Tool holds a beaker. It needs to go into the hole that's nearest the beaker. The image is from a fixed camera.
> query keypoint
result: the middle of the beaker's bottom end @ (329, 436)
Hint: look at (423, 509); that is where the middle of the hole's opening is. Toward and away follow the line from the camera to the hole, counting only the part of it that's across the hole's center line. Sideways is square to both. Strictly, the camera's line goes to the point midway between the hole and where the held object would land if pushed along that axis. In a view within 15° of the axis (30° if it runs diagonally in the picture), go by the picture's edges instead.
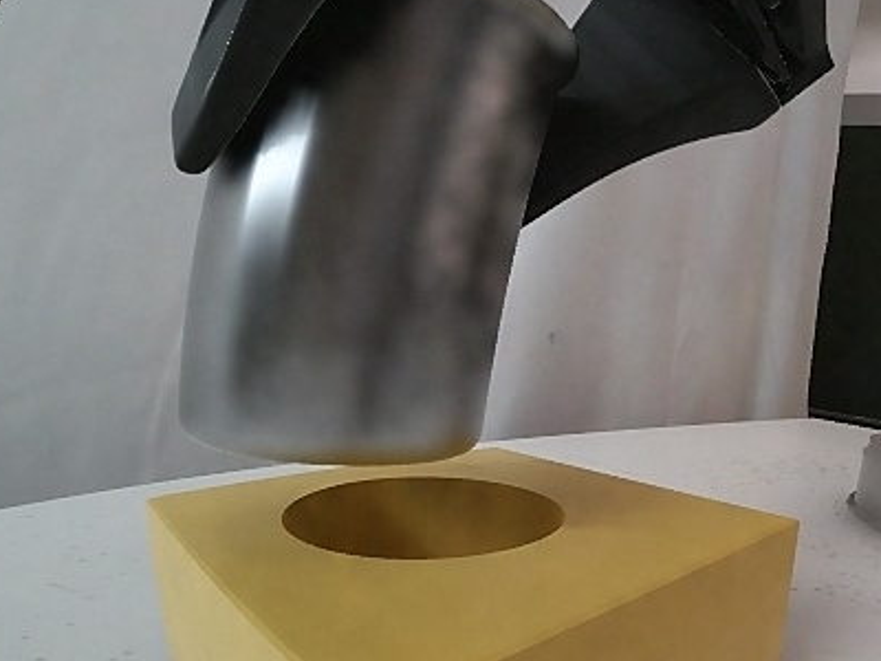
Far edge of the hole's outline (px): (414, 476)
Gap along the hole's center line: 17.5 mm
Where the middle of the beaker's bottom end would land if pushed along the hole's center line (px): (331, 524)
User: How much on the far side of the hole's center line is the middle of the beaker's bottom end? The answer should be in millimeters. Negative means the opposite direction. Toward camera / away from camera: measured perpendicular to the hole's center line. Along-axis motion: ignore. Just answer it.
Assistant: -9.3
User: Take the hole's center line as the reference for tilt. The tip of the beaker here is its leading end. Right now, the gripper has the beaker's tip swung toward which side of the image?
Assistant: Left
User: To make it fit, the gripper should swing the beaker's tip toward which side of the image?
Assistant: Right
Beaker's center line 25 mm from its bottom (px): (344, 304)
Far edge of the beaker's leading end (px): (338, 415)
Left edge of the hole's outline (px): (282, 513)
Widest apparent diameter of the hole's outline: 283 px
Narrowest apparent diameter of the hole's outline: 82 px
